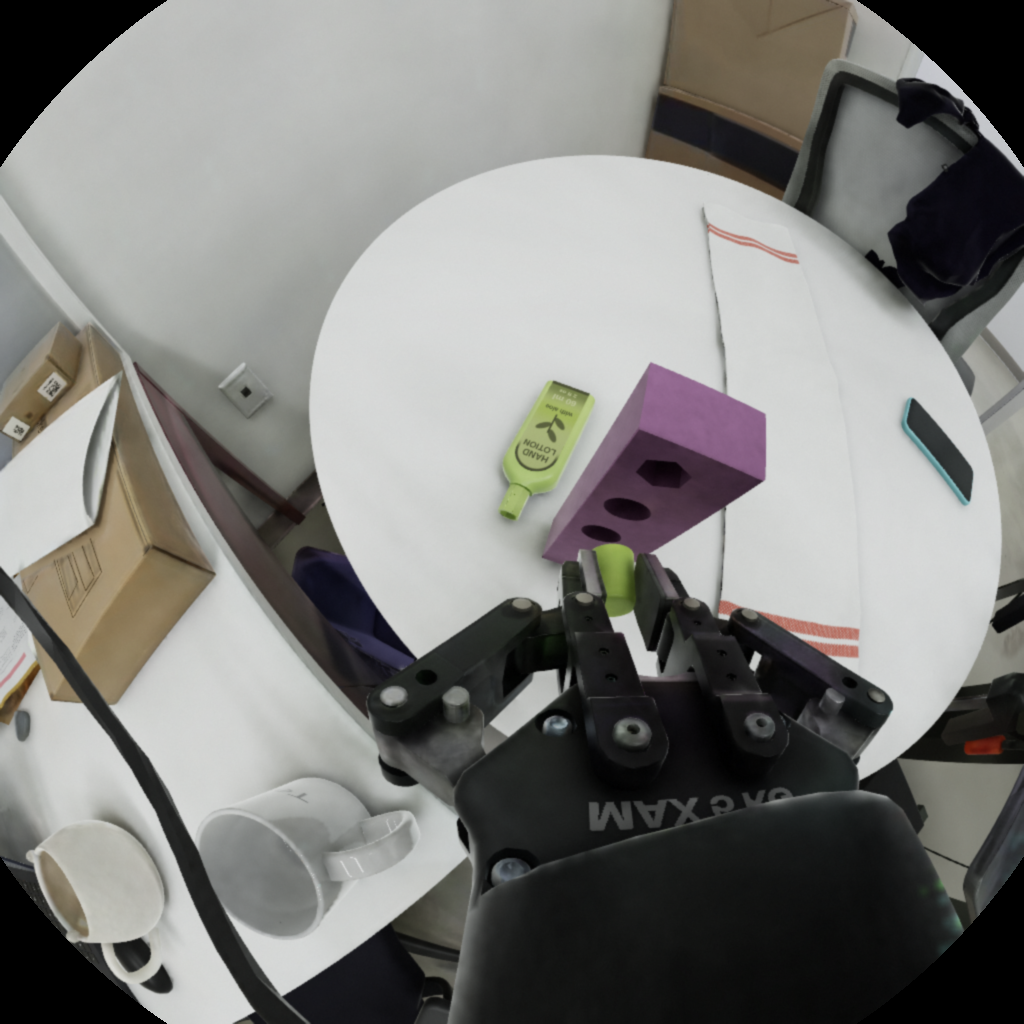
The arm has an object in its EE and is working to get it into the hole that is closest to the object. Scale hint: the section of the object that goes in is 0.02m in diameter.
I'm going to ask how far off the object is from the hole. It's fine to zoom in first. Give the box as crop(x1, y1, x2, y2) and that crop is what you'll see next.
crop(540, 460, 710, 630)
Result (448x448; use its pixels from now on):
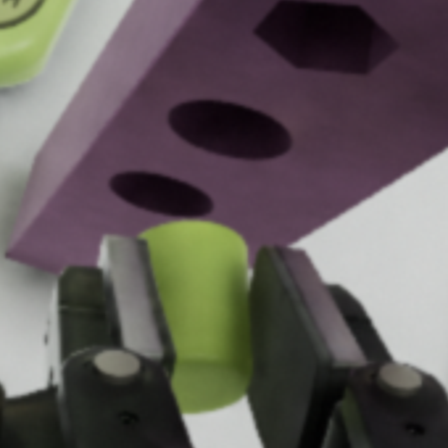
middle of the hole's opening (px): (229, 131)
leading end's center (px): (185, 253)
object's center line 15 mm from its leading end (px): (191, 336)
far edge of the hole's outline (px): (223, 156)
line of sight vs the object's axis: 57.8°
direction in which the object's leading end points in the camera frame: [0.07, -0.78, 0.62]
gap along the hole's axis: 21 mm
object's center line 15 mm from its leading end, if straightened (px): (163, 342)
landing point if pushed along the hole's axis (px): (213, 137)
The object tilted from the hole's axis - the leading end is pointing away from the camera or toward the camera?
away
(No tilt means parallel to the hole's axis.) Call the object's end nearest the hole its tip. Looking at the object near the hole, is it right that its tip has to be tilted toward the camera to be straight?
Yes
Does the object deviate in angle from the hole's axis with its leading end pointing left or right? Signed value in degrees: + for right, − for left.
-15.0
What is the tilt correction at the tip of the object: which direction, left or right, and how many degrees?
Right, 15.0°
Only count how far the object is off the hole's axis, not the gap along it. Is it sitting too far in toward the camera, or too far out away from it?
Too far out away from it
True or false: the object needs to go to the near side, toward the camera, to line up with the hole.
True
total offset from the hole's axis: 5 mm
